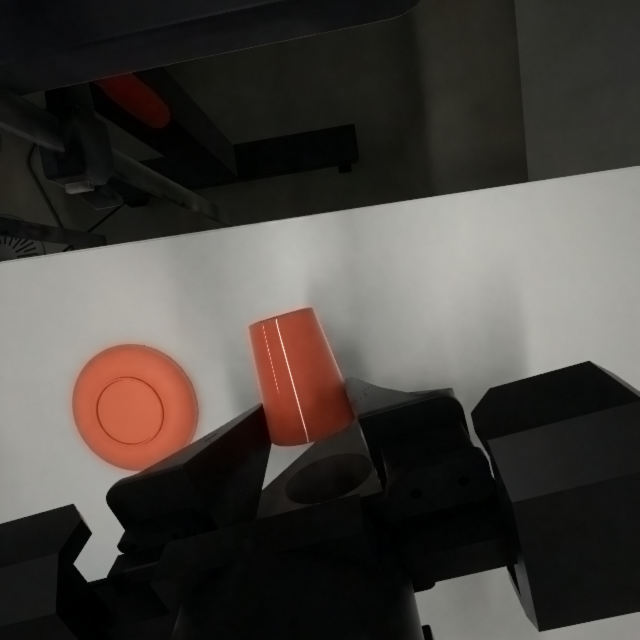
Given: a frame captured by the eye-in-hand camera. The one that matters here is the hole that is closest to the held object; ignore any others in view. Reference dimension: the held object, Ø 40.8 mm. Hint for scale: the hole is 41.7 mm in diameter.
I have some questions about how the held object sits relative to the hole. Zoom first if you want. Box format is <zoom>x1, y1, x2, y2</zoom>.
<zoom>170, 280, 440, 550</zoom>
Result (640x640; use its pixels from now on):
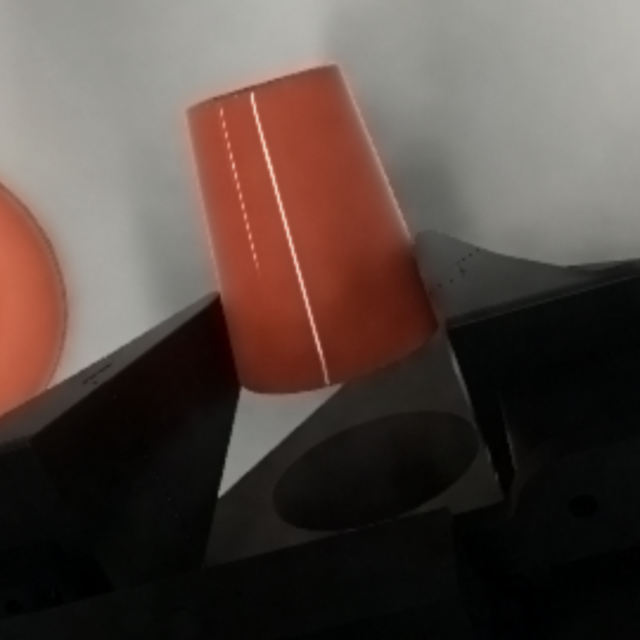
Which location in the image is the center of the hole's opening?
(375, 465)
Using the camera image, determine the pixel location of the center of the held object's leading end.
(340, 346)
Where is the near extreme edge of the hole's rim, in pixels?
(392, 518)
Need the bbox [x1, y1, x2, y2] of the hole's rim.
[272, 410, 479, 530]
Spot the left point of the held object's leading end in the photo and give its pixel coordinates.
(239, 379)
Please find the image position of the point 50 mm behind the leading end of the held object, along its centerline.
(265, 99)
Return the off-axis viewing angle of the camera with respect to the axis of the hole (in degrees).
65 degrees
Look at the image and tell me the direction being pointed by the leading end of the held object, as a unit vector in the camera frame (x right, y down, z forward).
[0.28, 0.96, 0.06]
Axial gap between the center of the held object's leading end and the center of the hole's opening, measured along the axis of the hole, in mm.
24 mm
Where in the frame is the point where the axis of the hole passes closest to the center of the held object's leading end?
(339, 350)
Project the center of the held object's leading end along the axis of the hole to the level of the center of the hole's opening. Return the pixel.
(376, 459)
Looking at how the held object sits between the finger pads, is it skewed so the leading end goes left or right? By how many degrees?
left, 1 degree
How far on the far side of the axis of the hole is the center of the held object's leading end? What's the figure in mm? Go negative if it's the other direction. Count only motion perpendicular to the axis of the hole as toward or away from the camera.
2
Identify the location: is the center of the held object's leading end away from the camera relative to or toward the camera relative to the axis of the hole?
away
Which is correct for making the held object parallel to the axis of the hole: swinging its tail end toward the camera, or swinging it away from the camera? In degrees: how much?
toward, 1 degree
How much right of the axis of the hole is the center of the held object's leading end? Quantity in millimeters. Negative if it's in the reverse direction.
0
